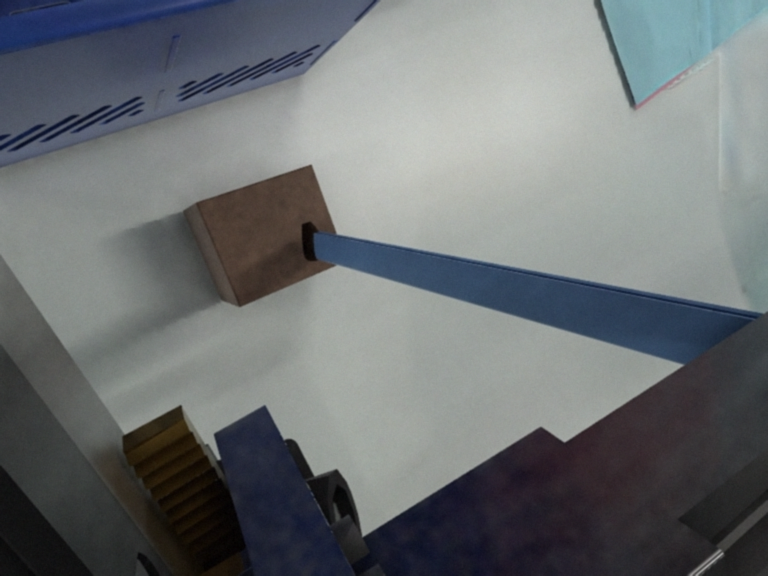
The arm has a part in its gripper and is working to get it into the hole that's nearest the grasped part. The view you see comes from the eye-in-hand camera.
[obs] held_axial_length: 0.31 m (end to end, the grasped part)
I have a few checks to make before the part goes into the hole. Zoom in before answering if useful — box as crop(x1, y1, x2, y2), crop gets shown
crop(270, 190, 370, 290)
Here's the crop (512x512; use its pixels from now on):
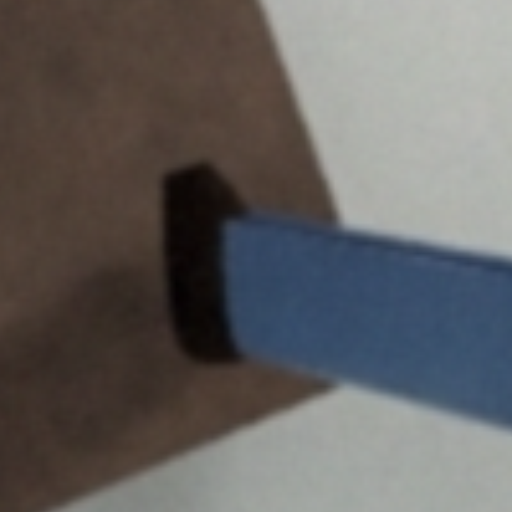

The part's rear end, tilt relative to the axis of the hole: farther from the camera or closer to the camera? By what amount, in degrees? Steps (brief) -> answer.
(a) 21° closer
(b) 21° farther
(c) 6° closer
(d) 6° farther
If it were straight, the part would be seen about 21° from end-on
It's seen about 27° from end-on
Its rear end leans 27 - 21 = 6° farther from the camera, so its leading end points closer to the camera
Final answer: d

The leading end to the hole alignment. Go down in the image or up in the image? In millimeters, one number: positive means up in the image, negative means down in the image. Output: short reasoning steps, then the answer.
Leading end at [259, 285], hole at [221, 263]
Gap along the axis ≈ 9.7 mm
Pushed straight in, it lands at [219, 287]
Its miss has a component of 24.5 px down in the image
Scale that way ≈ 11.31 px/mm
Offset = 24.5 / 11.31 = 2.2 mm
Final answer: 2.2

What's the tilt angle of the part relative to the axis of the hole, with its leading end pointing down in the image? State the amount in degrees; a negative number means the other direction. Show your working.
Leading end at [259, 285]
30 mm back along its center line: [434, 327]
If it were straight, that would be at [401, 277]
The difference has a component of 52.0 px down in the image
At about 13.2 px/mm, that's 52.0 / 13.2 = 3.9 mm
Its rear end leans asin(3.9 / 30) = 7° that way, so its leading end points up in the image
Final answer: -7
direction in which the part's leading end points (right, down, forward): [-0.55, -0.17, 0.82]
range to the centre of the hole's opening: 23.9 cm
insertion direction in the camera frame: [-0.47, -0.05, 0.88]
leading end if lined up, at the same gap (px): [260, 260]
